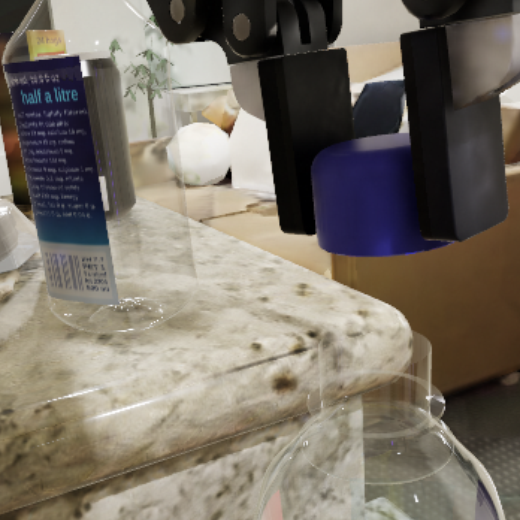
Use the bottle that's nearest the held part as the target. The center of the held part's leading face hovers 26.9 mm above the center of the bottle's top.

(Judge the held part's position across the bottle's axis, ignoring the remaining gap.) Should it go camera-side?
No.

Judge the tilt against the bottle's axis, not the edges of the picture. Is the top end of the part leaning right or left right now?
Left

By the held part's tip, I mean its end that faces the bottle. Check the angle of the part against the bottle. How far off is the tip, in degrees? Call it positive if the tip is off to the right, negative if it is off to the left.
+4°

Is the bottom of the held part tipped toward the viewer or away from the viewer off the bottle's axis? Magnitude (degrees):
1° toward

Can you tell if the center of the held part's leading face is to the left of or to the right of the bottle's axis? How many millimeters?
4.3 mm right

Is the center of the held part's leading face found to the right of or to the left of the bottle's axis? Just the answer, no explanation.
right

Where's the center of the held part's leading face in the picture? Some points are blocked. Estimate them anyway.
[391, 236]

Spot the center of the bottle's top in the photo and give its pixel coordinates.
[373, 345]

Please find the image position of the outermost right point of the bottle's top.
[431, 345]

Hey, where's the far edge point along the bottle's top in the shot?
[374, 324]

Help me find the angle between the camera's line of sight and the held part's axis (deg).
76

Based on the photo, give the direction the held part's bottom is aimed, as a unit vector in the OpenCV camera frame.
[0.14, 0.95, 0.29]

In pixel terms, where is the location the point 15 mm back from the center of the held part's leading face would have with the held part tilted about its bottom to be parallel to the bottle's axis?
[390, 166]

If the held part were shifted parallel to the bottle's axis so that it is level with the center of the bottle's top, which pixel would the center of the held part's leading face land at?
[393, 352]

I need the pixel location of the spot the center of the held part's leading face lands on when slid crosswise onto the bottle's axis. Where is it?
[371, 231]

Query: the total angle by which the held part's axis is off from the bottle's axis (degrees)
4
